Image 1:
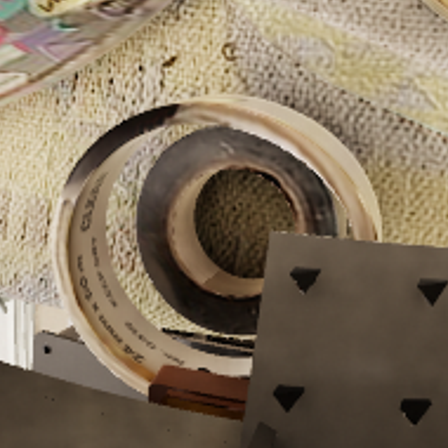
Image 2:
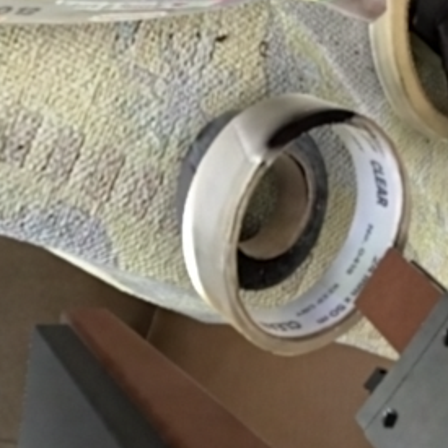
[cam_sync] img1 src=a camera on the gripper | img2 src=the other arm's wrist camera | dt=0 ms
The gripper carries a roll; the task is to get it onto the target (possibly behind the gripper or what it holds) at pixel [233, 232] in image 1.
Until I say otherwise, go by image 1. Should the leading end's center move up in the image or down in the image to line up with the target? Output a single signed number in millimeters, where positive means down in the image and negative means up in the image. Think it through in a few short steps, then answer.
Leading end at (228, 239), target at (233, 232)
Gap along the axis ≈ 8.2 mm
Pushed straight on, it lands at (234, 235)
Its miss has a component of 2.5 px down in the image
Scale that way ≈ 3.01 px/mm
Offset = 2.5 / 3.01 = 0.8 mm
So: -0.8
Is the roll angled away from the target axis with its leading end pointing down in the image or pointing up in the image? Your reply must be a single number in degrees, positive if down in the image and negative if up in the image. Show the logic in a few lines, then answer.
Leading end at (228, 239)
20 mm back along its center line: (212, 257)
If it were straight, that would be at (212, 250)
The difference has a component of 7.0 px down in the image
At about 3.42 px/mm, that's 7.0 / 3.42 = 2.0 mm
Its tail end leans asin(2.0 / 20) = 6° that way, so its leading end points up in the image
So: -6
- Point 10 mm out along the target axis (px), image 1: (225, 237)
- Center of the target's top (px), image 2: (270, 204)
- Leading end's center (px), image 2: (283, 211)
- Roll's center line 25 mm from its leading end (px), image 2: (322, 232)
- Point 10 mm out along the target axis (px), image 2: (285, 209)
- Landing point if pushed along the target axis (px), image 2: (270, 206)
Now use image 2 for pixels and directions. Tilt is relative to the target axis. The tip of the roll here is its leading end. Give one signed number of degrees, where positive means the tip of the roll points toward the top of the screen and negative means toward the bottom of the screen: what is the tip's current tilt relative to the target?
6
